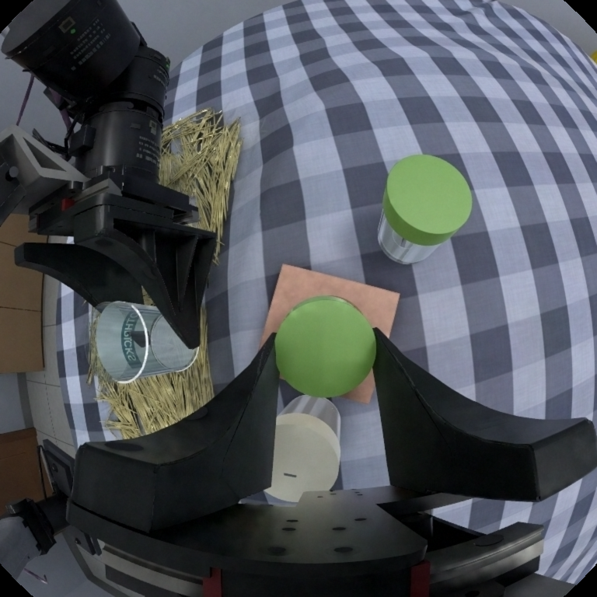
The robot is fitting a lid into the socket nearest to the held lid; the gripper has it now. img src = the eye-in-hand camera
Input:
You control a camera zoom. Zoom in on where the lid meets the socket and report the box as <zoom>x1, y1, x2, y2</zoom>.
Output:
<zoom>250, 240, 420, 410</zoom>
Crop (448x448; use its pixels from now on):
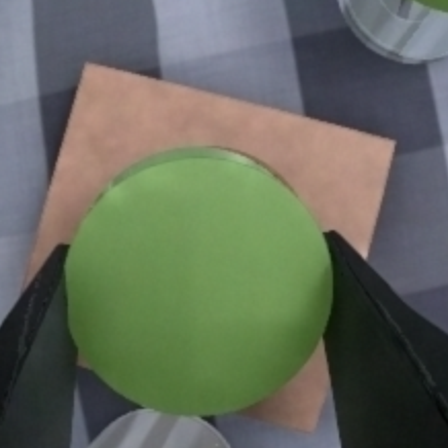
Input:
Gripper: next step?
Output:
Swing the lid's rear end 7 degrees to the left and 12 degrees toward the top of the picture, pivoting on its leading end. Shift the lid 2.2 mm toward the top of the picture. Then slide it straight in.
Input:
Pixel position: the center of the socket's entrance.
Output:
(207, 250)
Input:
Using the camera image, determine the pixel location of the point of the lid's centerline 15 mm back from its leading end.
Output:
(197, 284)
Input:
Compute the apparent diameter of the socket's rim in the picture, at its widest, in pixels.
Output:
208 px
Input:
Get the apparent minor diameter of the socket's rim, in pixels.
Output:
206 px
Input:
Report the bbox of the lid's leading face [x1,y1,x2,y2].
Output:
[77, 146, 311, 374]
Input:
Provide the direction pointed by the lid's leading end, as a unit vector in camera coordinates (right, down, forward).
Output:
[0.06, -0.10, 0.99]
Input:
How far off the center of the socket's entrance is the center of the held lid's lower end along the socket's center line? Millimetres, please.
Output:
Can't tell exactly from nearly end-on: probably 24 to 44 mm. A look from the side would settle it.
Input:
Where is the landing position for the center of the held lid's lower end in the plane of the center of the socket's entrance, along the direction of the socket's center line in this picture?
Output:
(206, 259)
